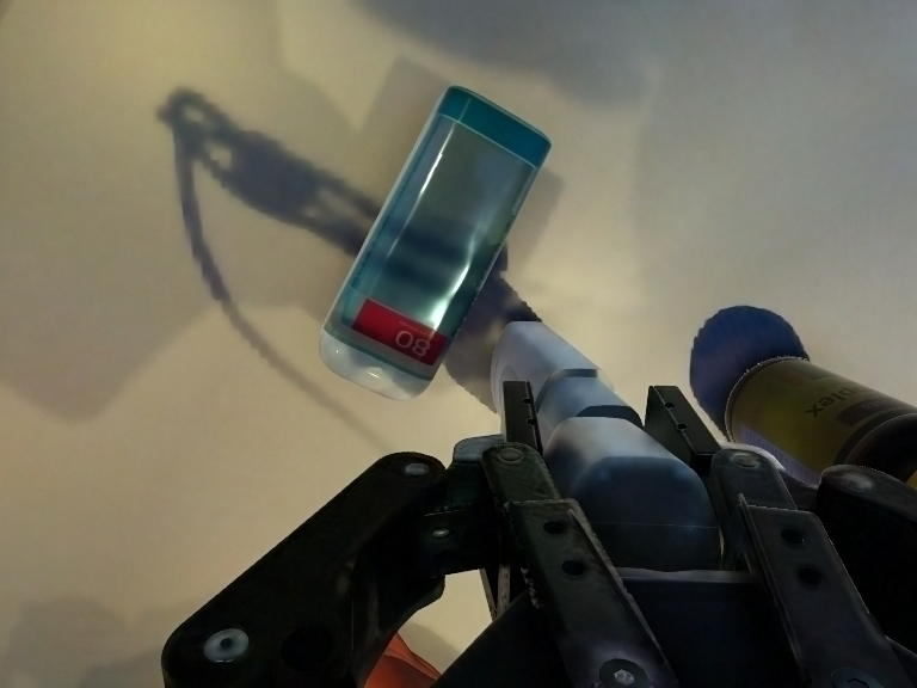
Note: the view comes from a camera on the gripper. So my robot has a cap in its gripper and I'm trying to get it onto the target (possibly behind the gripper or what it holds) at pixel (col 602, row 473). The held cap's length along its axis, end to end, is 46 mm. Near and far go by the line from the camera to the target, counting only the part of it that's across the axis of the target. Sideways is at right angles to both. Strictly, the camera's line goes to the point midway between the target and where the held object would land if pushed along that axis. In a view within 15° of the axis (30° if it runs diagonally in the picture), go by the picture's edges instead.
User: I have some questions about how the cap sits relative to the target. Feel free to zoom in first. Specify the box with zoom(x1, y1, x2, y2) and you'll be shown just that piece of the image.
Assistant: zoom(310, 268, 730, 688)
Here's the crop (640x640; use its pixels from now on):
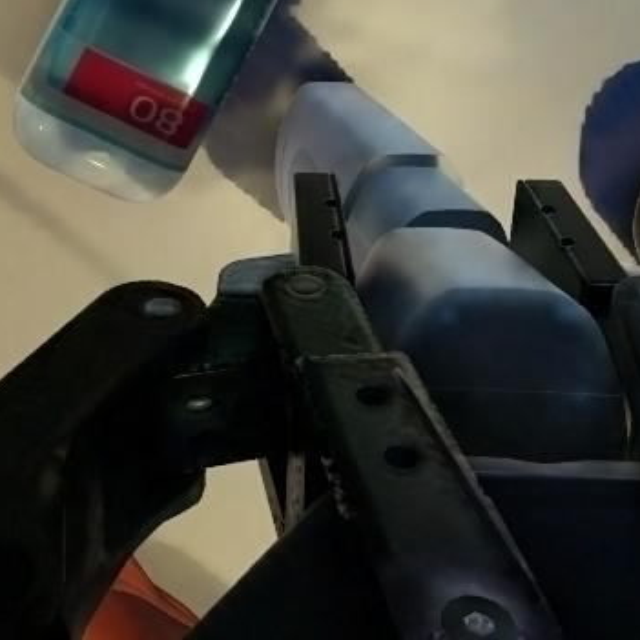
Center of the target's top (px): [445, 313]
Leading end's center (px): [431, 365]
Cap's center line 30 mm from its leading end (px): [472, 435]
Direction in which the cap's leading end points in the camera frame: [0.03, -0.05, 1.00]
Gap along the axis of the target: 20 mm
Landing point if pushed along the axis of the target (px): [394, 311]

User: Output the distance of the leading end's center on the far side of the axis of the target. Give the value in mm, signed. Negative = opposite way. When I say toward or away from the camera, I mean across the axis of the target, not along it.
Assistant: -6

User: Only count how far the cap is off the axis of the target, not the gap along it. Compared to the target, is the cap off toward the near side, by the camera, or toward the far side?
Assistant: Toward the near side, 6 mm.

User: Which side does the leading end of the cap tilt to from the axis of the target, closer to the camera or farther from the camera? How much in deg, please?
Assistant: Farther, 14°
